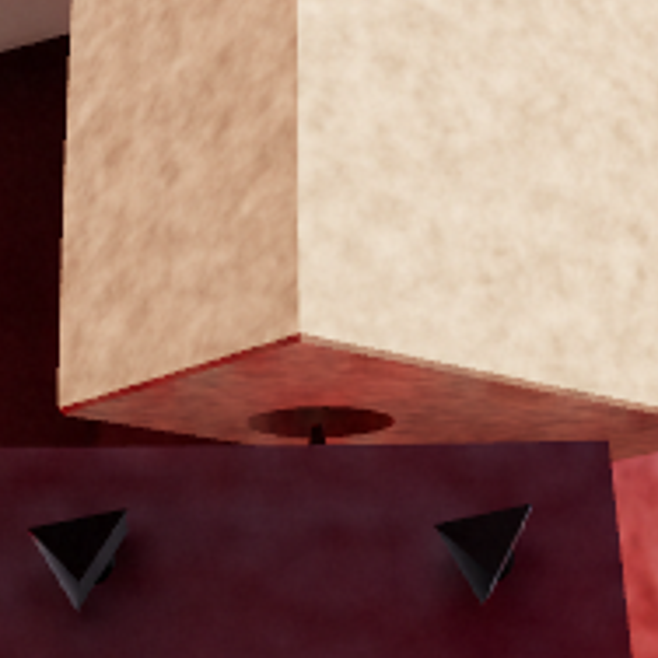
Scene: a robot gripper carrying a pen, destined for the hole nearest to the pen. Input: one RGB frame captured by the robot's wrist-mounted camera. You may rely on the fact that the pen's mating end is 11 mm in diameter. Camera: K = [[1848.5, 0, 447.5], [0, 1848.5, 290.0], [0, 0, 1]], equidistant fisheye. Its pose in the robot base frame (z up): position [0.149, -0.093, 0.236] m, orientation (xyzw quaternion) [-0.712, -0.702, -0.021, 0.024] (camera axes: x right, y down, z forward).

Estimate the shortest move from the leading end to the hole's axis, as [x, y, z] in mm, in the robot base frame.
[1.6, 0.1, -5.7]
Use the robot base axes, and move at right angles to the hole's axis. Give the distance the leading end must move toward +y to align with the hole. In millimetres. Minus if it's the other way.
0.1
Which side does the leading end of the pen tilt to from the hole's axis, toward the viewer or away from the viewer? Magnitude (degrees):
away, 12°
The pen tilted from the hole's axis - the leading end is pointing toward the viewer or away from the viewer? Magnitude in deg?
away, 12°
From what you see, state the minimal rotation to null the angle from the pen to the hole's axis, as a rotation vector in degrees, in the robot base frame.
[0, 12, 0]
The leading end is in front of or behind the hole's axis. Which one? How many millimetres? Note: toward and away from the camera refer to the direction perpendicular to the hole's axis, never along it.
in front, 6.0 mm
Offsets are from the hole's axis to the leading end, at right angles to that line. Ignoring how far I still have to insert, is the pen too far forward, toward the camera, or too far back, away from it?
It's too far forward.
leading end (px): (317, 422)
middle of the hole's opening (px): (319, 422)
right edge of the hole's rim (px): (394, 421)
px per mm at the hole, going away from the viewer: 2.1
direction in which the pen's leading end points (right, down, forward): [-0.04, -0.88, 0.47]
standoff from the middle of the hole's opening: 1.2 mm
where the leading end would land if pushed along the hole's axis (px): (317, 410)
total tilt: 12°
